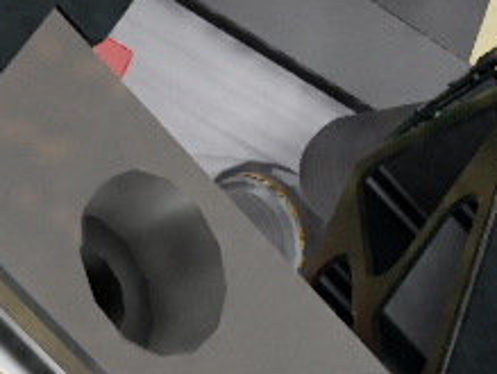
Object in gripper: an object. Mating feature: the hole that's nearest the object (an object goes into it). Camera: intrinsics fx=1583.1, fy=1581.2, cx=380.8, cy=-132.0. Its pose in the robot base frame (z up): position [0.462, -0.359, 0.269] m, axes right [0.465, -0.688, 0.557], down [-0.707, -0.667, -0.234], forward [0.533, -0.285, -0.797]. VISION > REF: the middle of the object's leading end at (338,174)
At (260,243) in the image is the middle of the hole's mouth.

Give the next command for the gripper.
Move the object 6 mm toward the bottom of the picture and 8 mm nearer to the camera. Then guide it straight in.

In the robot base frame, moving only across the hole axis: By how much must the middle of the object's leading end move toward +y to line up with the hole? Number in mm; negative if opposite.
2

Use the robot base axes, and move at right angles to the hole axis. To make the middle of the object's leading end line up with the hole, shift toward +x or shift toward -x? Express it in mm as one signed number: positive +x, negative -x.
-10

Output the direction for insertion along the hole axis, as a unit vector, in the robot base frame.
[0.00, 0.00, -1.00]

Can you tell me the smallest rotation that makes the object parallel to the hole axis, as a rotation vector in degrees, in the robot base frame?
[-1, 0, 0]

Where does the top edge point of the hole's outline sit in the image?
(252,164)

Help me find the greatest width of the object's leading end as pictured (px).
104 px

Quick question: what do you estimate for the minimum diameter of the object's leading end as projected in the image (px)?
86 px

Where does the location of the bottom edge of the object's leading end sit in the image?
(343,227)

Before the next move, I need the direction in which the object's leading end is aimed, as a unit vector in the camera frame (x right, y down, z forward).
[-0.56, 0.23, 0.79]

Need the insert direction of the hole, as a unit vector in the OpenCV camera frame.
[-0.56, 0.23, 0.80]

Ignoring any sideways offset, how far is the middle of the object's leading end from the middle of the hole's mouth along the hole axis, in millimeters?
4 mm

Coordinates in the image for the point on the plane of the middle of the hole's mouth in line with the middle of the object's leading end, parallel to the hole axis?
(318,177)
